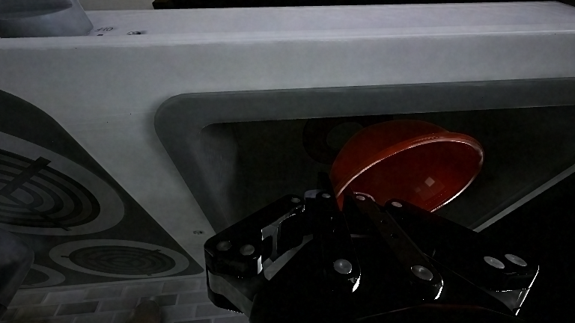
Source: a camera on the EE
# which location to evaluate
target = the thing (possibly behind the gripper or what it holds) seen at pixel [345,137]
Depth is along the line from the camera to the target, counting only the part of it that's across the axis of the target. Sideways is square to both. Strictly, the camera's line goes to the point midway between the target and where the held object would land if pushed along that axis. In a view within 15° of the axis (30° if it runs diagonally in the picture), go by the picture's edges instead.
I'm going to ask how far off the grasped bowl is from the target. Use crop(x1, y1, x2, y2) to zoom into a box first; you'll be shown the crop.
crop(280, 70, 440, 230)
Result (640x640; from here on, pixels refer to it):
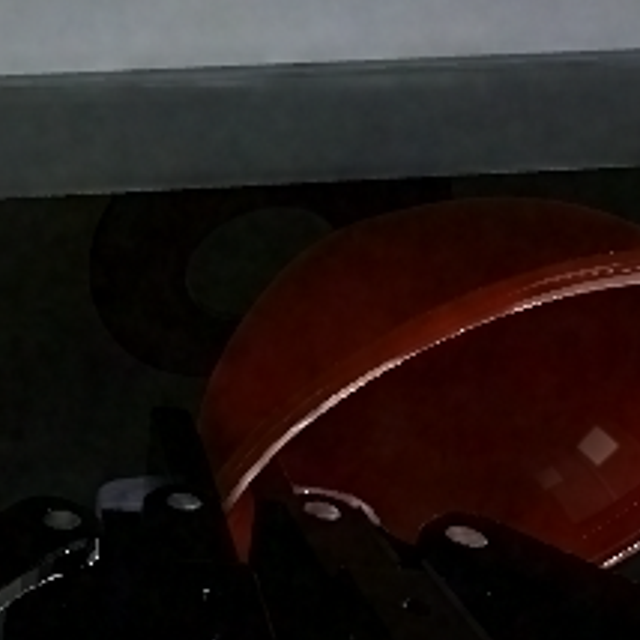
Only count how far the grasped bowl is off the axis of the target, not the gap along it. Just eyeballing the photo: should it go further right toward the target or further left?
It should go further left.
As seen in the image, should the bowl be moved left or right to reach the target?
Left
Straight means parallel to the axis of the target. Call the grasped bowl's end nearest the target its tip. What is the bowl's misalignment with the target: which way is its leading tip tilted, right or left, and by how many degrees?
Left, 6 degrees
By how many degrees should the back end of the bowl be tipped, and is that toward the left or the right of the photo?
6°, toward the left.
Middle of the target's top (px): (262, 268)
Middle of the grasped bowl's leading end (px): (361, 305)
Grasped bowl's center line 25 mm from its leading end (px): (414, 387)
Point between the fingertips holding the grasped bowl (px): (195, 460)
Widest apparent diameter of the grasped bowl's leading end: 255 px
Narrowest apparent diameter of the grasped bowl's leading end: 152 px
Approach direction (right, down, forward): [-0.08, -0.75, 0.66]
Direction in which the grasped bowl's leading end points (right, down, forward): [-0.17, -0.71, 0.69]
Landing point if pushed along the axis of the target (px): (333, 245)
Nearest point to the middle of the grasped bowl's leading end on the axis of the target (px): (284, 328)
